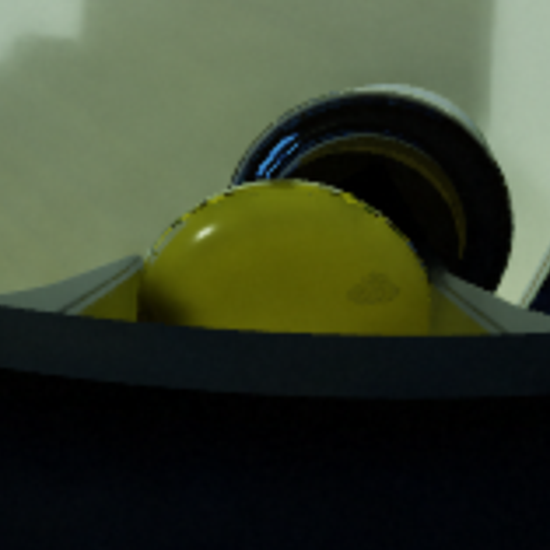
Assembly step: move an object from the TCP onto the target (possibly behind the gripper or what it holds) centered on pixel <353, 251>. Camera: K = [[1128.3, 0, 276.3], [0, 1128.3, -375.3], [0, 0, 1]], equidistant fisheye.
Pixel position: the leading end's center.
(283, 313)
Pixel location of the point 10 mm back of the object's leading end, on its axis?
(282, 327)
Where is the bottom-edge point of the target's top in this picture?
(353, 350)
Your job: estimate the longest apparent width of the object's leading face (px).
284 px
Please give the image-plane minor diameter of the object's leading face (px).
260 px
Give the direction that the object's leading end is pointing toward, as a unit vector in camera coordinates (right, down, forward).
[0.01, 0.40, 0.92]
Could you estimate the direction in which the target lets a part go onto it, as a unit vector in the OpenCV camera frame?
[0.15, 0.38, 0.91]
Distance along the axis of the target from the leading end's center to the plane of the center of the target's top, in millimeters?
Unclear from nearly end-on: about 0 to 17 mm. A side view would settle it.
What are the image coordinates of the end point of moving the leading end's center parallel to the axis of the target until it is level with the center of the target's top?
(293, 298)
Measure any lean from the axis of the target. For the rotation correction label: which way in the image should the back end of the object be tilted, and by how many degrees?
Left, 8°
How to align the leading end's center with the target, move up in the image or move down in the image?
up
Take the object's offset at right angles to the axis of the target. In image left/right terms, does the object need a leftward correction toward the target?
No
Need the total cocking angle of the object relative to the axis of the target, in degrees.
8 degrees
